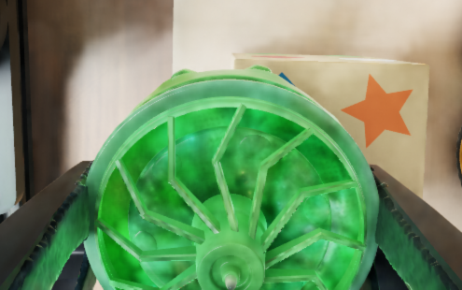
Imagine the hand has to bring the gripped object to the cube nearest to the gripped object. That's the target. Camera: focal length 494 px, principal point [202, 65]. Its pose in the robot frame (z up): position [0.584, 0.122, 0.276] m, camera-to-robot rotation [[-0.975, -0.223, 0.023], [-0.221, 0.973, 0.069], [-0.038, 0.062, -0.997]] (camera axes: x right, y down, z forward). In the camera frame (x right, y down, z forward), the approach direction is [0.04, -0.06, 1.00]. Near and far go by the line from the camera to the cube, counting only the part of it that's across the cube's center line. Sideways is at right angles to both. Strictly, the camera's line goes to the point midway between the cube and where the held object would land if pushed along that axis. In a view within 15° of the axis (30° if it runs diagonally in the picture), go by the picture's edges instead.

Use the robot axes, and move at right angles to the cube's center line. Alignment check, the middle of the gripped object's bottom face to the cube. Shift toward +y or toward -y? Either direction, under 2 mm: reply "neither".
-y
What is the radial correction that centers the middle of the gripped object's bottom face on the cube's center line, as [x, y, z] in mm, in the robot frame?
[-25.5, -4.0, 0.0]
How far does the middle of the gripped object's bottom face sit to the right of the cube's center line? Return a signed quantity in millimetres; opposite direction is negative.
-22.6
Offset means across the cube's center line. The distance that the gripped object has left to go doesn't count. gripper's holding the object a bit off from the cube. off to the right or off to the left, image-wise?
to the left
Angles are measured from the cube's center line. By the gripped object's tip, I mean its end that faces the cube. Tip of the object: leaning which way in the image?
Right
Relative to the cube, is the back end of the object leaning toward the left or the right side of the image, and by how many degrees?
Toward the left side, 3 degrees
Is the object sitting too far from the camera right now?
No
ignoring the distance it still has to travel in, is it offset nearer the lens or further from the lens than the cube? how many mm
nearer the lens, 12.6 mm
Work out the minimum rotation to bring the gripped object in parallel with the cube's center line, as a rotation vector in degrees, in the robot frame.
[8, 2, 0]
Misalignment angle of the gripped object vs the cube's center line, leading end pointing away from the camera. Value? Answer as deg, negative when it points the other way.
-8
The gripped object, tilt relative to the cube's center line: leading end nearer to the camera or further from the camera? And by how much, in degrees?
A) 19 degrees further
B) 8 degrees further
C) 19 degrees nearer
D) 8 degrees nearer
D
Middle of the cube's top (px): [328, 158]
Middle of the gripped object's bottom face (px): [227, 174]
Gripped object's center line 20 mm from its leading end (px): [229, 223]
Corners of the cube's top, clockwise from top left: [233, 58], [432, 63], [421, 258], [227, 250]
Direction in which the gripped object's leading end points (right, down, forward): [0.04, -0.21, 0.98]
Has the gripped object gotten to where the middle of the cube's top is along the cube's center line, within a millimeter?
No
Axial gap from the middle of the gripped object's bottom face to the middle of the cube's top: 21.3 mm
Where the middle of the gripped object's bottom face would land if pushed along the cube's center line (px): [226, 150]
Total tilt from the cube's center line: 8 degrees
